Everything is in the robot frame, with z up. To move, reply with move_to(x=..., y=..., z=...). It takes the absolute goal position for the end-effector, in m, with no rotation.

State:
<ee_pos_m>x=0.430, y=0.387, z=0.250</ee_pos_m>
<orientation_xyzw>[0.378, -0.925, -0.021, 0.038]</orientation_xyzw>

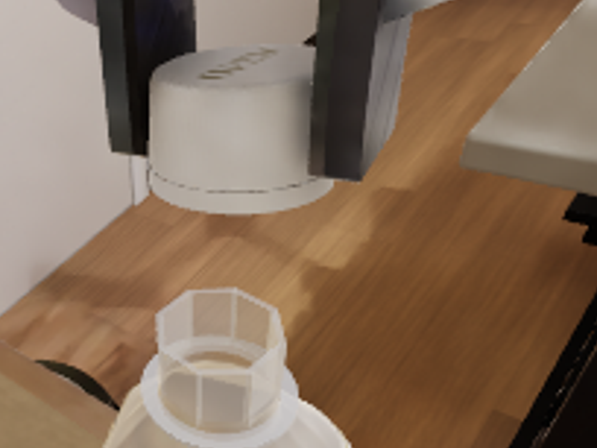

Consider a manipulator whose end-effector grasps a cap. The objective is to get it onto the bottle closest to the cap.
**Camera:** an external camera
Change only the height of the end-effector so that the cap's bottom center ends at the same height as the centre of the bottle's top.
move_to(x=0.430, y=0.387, z=0.220)
